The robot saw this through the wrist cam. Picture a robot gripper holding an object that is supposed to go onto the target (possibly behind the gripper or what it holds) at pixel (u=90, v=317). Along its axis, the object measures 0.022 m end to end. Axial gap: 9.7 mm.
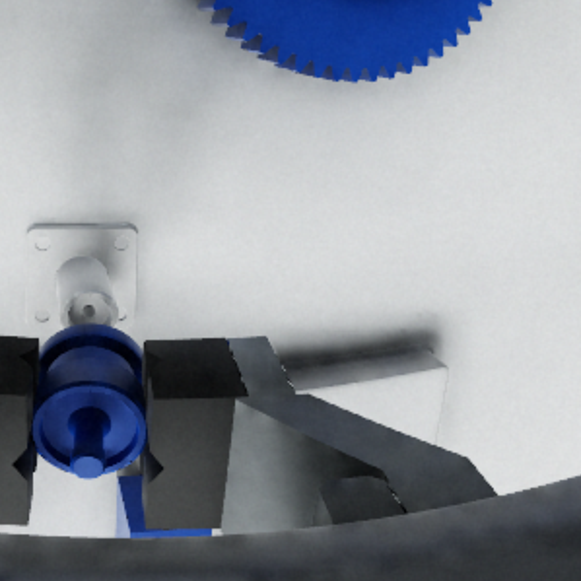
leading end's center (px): (90, 370)
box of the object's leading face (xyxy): [34, 321, 147, 416]
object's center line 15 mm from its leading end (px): (89, 432)
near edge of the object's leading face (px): (80, 322)
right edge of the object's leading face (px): (147, 362)
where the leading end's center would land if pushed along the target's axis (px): (84, 340)
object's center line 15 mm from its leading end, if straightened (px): (102, 430)

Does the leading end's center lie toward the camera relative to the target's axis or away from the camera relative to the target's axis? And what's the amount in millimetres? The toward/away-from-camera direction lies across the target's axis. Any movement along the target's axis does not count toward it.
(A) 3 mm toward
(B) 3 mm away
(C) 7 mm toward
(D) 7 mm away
B

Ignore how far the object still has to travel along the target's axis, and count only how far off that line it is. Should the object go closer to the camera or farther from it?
Closer

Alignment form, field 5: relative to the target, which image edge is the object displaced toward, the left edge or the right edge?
Left edge

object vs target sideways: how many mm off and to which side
1 mm, left

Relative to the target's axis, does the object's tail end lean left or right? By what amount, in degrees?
left, 6°
